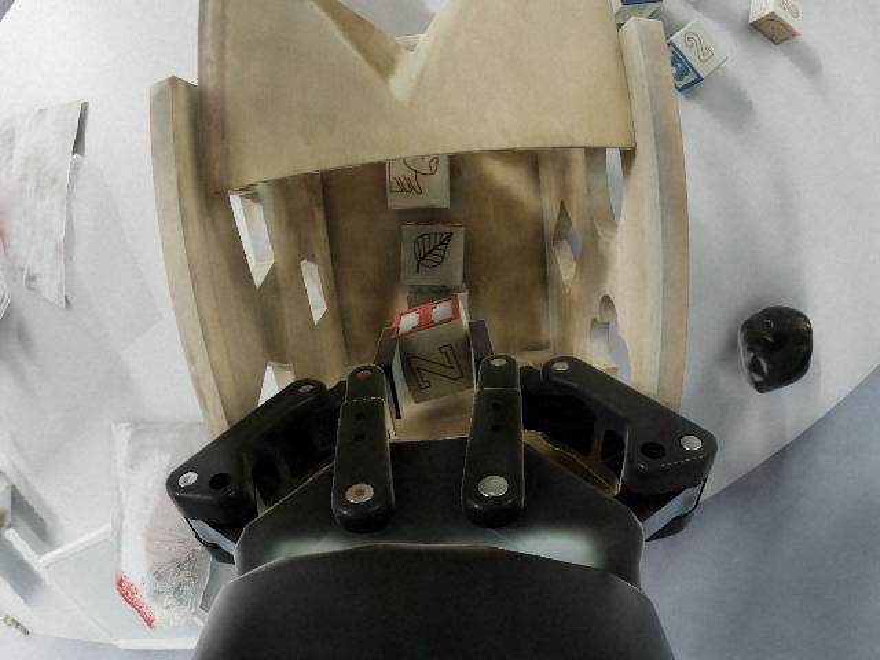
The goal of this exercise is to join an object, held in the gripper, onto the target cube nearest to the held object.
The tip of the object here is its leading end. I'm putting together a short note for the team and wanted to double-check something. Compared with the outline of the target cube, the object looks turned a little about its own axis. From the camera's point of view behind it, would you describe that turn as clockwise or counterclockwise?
Counterclockwise
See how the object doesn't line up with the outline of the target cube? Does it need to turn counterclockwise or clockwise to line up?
clockwise
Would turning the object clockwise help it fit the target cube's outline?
Yes.
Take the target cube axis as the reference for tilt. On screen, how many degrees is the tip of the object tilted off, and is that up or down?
7°, up
